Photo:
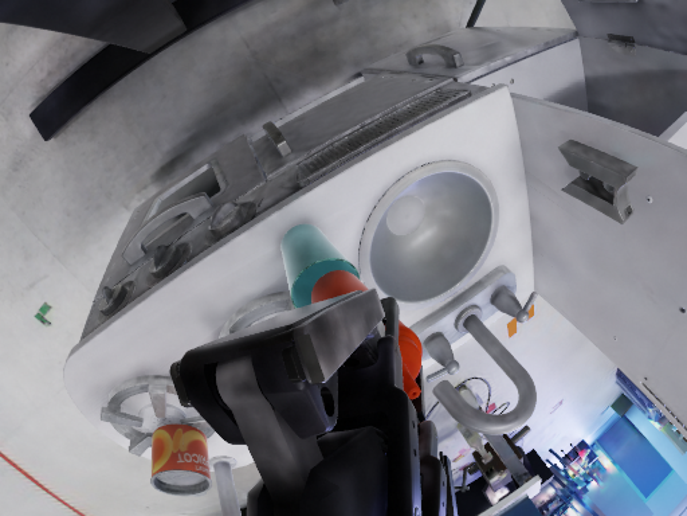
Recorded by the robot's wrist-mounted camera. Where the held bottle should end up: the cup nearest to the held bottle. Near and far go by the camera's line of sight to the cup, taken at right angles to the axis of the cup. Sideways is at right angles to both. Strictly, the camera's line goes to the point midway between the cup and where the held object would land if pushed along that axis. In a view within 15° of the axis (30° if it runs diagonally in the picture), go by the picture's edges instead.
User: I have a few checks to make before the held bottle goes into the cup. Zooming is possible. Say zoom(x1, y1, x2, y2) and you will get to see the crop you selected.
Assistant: zoom(180, 240, 440, 500)
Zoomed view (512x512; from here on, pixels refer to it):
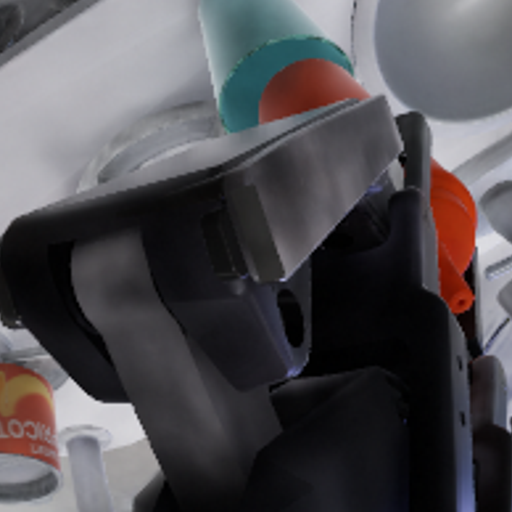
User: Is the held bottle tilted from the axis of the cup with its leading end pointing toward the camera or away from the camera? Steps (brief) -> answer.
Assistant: If it were straight, the held bottle would be seen about 41° from end-on
It's seen about 26° from end-on
Its back end leans 41 - 26 = 15° toward the camera, so its leading end points away from the camera
So: away
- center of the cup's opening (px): [288, 97]
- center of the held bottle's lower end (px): [308, 107]
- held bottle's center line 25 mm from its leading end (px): [330, 136]
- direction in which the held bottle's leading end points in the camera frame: [-0.28, -0.25, 0.93]
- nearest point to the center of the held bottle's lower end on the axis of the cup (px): [295, 109]
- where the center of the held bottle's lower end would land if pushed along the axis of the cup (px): [302, 95]
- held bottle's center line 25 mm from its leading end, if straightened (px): [334, 154]
